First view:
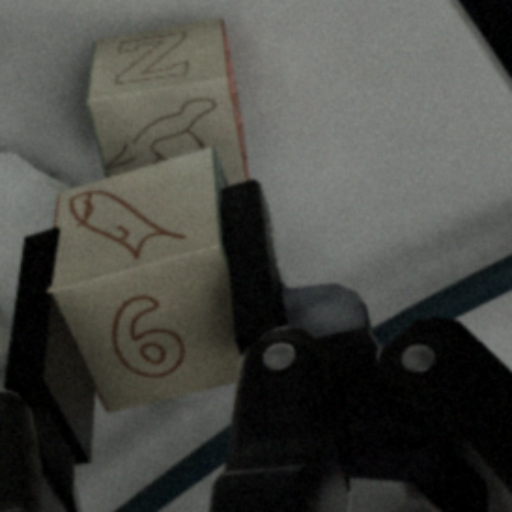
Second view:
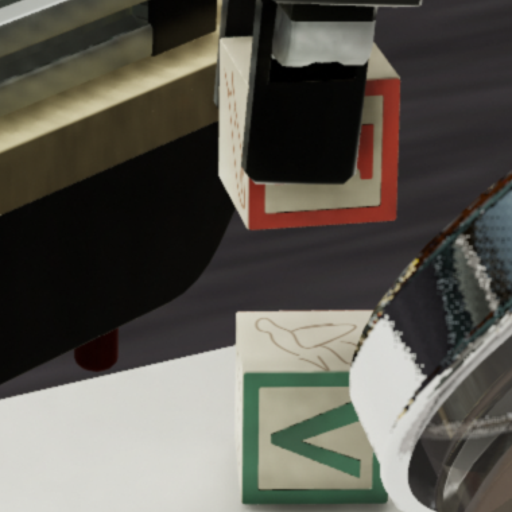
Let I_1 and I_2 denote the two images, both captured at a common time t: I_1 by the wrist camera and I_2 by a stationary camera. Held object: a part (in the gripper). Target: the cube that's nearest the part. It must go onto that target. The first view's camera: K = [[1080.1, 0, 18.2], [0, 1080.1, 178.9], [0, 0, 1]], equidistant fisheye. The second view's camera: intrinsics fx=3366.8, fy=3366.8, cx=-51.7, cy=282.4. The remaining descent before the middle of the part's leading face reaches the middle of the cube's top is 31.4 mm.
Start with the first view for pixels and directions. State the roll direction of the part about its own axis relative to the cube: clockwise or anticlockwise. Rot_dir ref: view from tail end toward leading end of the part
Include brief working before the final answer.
Across its leading end, its midline runs from (86, 252) to (238, 208)
Matched to the cube, that would run from (83, 243) to (241, 218)
So it's rolled about 9° anticlockwise
So: anticlockwise

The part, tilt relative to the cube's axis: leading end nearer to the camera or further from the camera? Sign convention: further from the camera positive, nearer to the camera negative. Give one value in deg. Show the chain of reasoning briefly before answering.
If it were straight, the part would be seen about 36° from end-on
It's seen about 36° from end-on
Its tail end leans 36 - 36 = 0°
So: 0

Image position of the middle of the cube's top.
(170, 149)

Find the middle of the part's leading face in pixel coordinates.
(161, 231)

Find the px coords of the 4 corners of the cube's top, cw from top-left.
(84, 101), (230, 77), (251, 195), (115, 216)

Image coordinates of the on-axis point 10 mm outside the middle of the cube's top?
(170, 175)

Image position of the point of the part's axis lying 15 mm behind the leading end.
(161, 281)

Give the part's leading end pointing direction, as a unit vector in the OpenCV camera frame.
[0.11, -0.55, 0.83]

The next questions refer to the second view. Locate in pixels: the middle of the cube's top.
(312, 340)

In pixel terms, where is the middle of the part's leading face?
(305, 198)

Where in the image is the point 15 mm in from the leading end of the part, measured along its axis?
(307, 127)

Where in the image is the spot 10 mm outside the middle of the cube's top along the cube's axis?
(313, 294)

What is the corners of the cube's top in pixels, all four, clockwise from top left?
(235, 310), (380, 308), (392, 371), (241, 372)

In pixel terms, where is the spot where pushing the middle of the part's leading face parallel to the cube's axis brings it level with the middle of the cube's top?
(303, 342)

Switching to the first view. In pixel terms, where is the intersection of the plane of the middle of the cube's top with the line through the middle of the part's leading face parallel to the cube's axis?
(163, 143)
